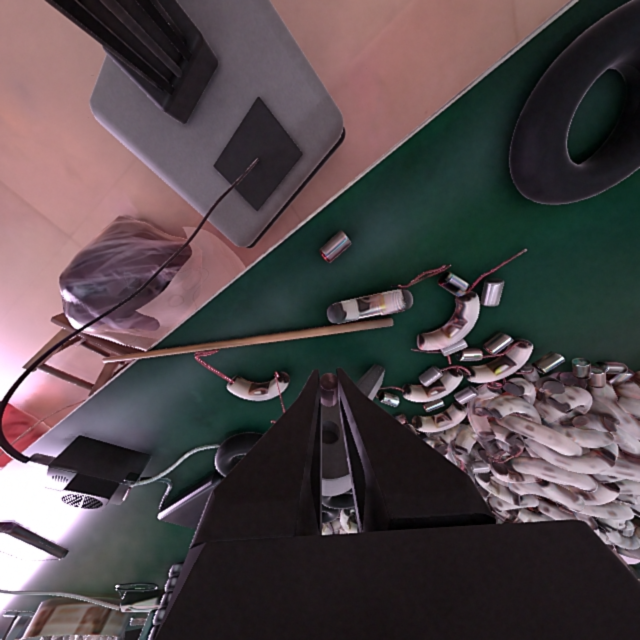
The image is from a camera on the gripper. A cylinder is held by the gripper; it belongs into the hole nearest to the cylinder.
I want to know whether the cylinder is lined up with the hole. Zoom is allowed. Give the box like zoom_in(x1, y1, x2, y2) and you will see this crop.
zoom_in(270, 350, 400, 480)
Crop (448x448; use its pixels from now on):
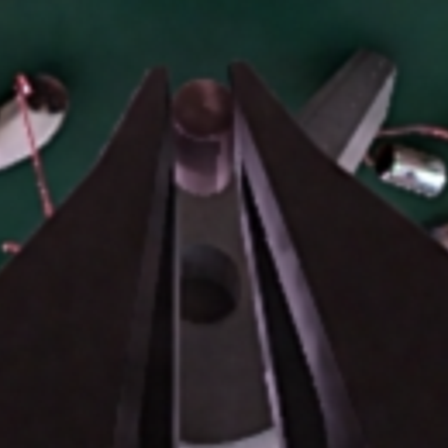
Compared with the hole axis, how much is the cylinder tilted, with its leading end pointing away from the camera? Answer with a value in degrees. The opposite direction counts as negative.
10
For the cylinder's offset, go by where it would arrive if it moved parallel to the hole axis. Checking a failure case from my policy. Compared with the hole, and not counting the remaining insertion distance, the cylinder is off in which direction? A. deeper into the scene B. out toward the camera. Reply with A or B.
A
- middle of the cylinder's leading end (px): (202, 166)
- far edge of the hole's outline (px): (202, 243)
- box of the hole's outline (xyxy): [159, 243, 241, 324]
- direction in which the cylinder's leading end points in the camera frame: [0.00, 0.77, 0.64]
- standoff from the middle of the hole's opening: 26 mm
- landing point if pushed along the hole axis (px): (198, 256)
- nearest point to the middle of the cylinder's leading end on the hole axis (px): (204, 191)
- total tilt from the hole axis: 10°
